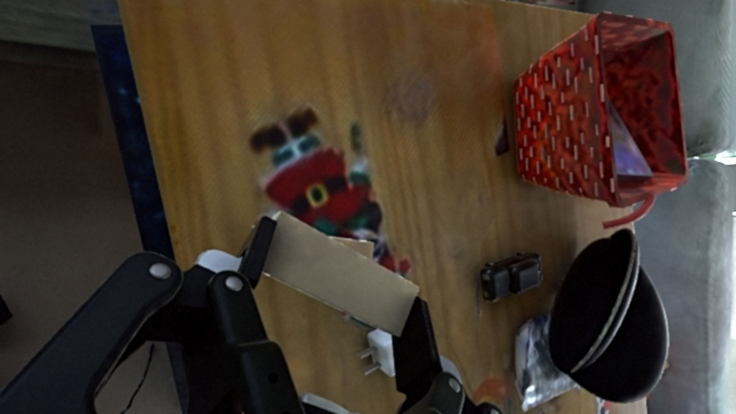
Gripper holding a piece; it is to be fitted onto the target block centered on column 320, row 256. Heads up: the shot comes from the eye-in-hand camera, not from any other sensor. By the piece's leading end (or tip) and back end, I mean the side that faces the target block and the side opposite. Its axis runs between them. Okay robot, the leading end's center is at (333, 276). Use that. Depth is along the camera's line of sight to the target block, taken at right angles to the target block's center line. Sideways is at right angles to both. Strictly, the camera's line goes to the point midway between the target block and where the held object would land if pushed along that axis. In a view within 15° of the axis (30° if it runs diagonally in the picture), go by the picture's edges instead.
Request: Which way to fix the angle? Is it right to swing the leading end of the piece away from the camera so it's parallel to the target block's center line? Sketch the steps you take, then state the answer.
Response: Leading end at (333, 276)
10 mm back along its center line: (341, 277)
If it were straight, that would be at (341, 280)
The difference has a component of 2.0 px towards the camera
At about 2.01 px/mm, that's 2.0 / 2.01 = 1.0 mm
Its back end leans asin(1.0 / 10) = 6° that way, so its leading end points away from the camera
=> no
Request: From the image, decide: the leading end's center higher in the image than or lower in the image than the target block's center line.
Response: lower
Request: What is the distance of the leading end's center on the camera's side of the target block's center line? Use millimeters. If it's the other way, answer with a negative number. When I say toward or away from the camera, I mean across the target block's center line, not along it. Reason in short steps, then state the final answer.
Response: Leading end at (333, 276), target block at (320, 256)
Gap along the axis ≈ 52.1 mm
Pushed straight on, it lands at (299, 260)
Its miss has a component of 17.5 px towards the camera
Scale that way ≈ 1.54 px/mm
Offset = 17.5 / 1.54 = 11.4 mm
=> 11.4
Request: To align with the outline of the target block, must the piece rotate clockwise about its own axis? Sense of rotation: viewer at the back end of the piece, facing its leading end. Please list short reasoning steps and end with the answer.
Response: Across its leading end, its midline runs from (321, 301) to (344, 252)
Matched to the target block, that would run from (330, 304) to (335, 249)
So it's rolled about 22° clockwise
=> no
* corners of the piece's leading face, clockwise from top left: (274, 214), (404, 285), (386, 332), (245, 265)
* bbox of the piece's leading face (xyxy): [245, 214, 404, 332]
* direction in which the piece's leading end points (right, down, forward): [-0.44, 0.14, 0.89]
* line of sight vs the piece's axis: 21°
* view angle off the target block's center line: 23°
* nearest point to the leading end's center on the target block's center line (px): (358, 270)
